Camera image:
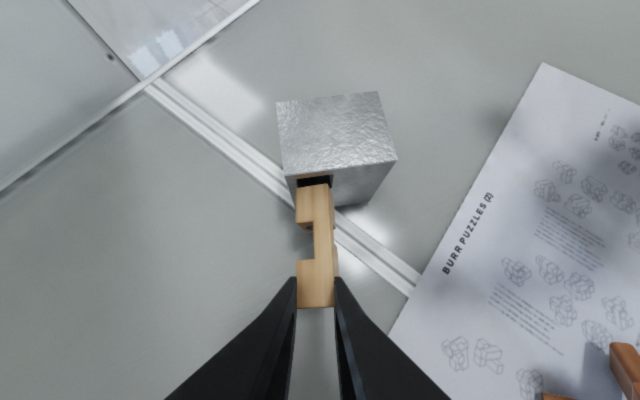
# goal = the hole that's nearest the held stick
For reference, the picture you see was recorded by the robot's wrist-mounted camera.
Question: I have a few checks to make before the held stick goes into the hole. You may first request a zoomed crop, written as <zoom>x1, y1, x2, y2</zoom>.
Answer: <zoom>210, 160, 390, 340</zoom>
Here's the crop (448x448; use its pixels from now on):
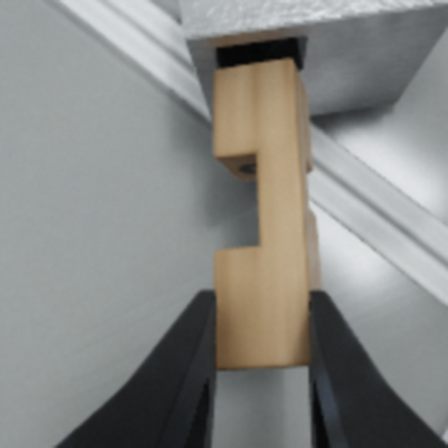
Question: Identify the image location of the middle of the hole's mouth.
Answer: [261, 60]
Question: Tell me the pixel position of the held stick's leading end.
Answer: [262, 80]
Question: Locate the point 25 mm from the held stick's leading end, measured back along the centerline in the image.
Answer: [266, 181]
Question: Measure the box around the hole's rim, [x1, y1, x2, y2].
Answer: [212, 35, 308, 82]
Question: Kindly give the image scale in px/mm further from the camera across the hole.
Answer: 1.7
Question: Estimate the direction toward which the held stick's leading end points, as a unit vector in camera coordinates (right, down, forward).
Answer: [-0.04, -0.90, 0.43]
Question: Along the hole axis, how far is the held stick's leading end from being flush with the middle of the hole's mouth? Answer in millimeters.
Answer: 2.9 mm
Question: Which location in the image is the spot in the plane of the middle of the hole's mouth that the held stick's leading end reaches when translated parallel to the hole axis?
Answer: [260, 69]
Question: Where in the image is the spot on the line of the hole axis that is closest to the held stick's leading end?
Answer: [262, 71]
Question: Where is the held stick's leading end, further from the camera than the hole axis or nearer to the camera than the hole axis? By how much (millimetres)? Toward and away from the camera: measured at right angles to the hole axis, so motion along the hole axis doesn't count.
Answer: 5.2 mm further
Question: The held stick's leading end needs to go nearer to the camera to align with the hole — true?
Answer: Yes
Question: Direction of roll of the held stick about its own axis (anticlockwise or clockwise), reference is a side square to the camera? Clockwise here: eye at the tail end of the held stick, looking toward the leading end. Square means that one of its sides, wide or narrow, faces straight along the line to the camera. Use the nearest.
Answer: Anticlockwise
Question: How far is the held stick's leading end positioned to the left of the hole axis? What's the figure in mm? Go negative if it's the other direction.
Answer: +0.4
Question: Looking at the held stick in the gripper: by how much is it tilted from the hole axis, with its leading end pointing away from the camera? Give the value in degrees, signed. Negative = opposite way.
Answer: +7
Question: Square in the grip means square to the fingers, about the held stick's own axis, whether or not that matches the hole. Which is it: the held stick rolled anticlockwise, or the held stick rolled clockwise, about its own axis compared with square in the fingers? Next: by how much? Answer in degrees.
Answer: 13° anticlockwise
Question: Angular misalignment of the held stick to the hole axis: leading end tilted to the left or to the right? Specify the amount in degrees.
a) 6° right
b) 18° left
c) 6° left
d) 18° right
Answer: a
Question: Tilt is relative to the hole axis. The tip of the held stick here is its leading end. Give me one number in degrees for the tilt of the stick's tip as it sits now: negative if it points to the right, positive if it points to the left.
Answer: -6°
